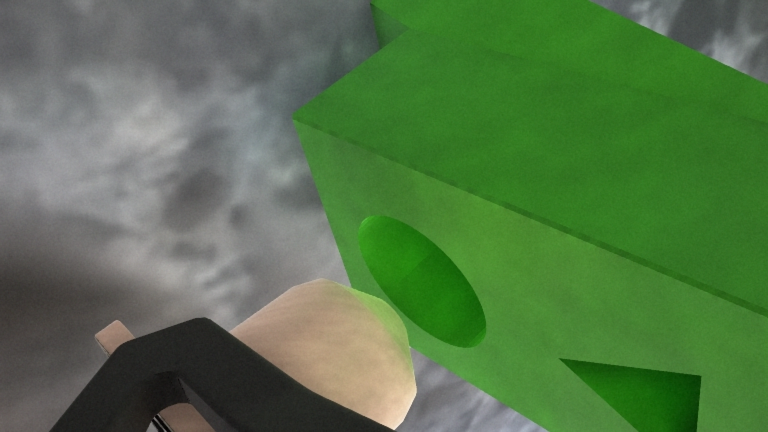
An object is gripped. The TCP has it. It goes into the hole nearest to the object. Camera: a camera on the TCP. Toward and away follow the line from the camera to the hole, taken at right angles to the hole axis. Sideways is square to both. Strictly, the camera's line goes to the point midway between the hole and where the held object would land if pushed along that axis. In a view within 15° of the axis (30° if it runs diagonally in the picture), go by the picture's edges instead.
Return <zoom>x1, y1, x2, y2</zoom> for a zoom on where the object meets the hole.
<zoom>270, 132, 570, 432</zoom>
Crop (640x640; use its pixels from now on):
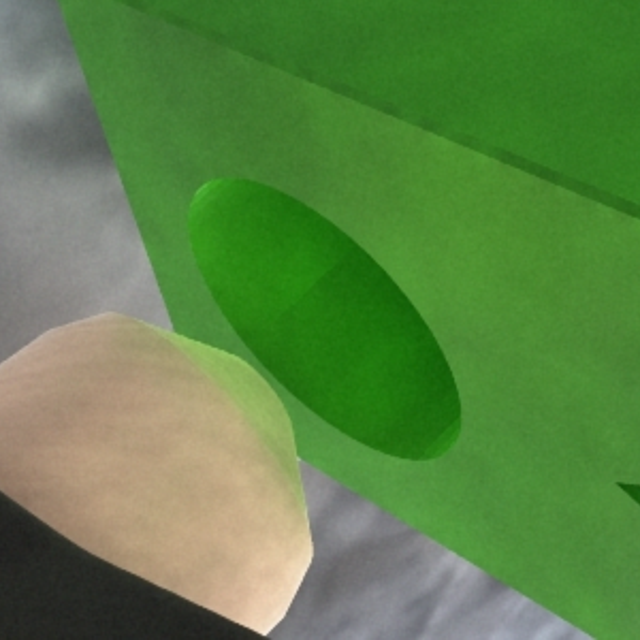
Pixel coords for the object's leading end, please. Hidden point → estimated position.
[254, 396]
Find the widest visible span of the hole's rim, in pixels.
362 px
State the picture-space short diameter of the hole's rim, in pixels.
153 px
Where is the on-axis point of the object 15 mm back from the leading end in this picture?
[122, 507]
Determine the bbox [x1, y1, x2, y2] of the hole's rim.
[188, 177, 461, 459]
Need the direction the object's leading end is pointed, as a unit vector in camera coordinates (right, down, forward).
[0.73, -0.56, 0.40]
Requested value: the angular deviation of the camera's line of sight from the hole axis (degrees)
65°
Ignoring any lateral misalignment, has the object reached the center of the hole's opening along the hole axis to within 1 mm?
no
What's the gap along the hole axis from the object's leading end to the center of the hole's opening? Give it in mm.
10.9 mm
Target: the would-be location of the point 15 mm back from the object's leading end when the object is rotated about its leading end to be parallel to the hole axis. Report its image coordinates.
[131, 515]
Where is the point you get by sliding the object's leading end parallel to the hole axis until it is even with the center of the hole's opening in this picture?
[337, 316]
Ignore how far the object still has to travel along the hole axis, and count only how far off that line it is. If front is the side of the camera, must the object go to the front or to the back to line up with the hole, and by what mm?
To the back, 3.8 mm.
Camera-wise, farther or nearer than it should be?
Nearer
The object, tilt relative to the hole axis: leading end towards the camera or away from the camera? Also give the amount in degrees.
towards, 3°
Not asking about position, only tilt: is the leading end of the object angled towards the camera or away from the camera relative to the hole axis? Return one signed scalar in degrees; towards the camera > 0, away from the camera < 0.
+3
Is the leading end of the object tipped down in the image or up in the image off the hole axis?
down
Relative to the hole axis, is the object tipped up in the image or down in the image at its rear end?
up
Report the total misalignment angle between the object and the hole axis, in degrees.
4°
